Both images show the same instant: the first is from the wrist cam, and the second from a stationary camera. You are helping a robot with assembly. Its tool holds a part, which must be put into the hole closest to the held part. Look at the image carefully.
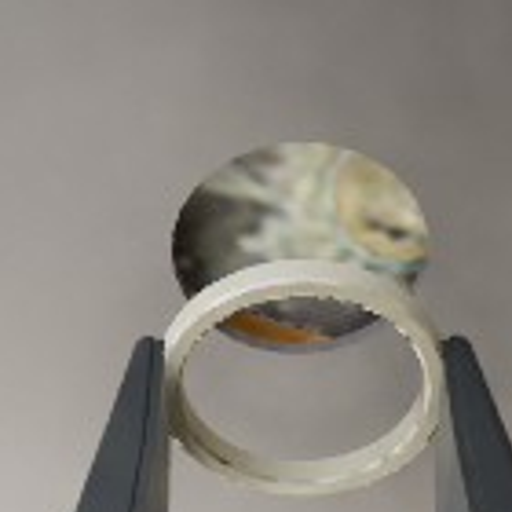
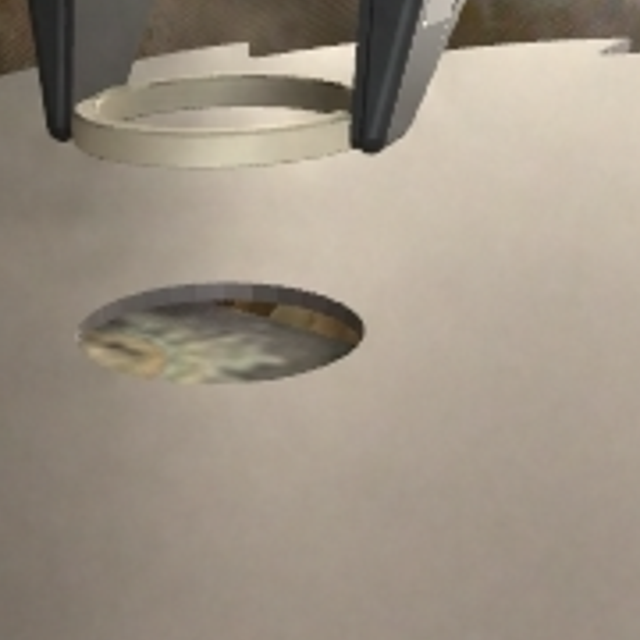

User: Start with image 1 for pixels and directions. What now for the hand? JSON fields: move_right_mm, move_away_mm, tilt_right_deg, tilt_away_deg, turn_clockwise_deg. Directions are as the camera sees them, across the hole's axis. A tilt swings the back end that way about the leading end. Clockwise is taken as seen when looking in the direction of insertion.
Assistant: {"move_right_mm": 0.2, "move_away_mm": -0.3, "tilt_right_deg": 0, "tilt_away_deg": -2, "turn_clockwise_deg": 0}
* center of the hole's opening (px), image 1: [300, 253]
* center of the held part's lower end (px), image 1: [302, 372]
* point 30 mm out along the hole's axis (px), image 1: [305, 425]
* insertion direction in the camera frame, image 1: [0.00, -0.52, 0.86]
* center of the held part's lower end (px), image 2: [221, 133]
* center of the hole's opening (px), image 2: [217, 329]
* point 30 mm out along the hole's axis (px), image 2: [220, 50]
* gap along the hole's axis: 21.5 mm
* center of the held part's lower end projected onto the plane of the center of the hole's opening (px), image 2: [219, 328]
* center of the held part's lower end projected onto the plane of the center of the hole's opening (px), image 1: [298, 255]
